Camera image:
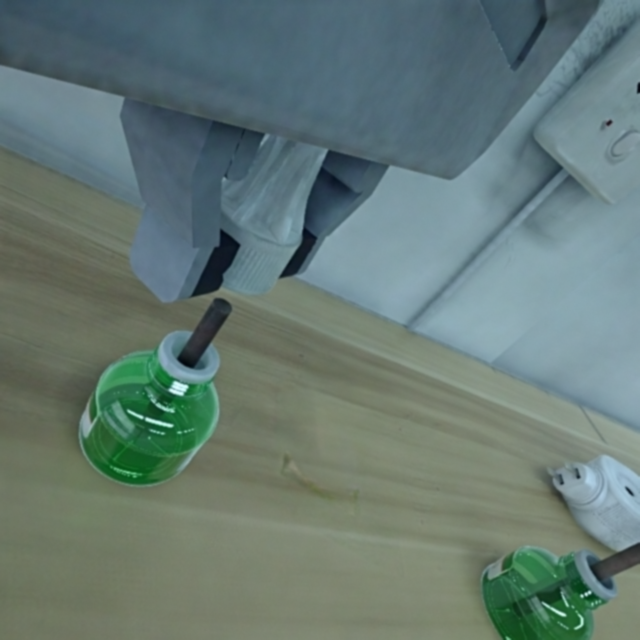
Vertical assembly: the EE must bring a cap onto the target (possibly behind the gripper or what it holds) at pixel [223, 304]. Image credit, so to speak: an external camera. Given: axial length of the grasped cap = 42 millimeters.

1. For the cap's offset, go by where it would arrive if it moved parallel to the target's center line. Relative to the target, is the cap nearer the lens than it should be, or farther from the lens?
Nearer
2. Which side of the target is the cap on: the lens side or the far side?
the lens side
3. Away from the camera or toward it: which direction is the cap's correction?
Away from the camera.
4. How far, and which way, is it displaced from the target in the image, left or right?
5 mm left
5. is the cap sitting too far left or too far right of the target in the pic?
too far left
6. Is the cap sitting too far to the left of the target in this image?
Yes
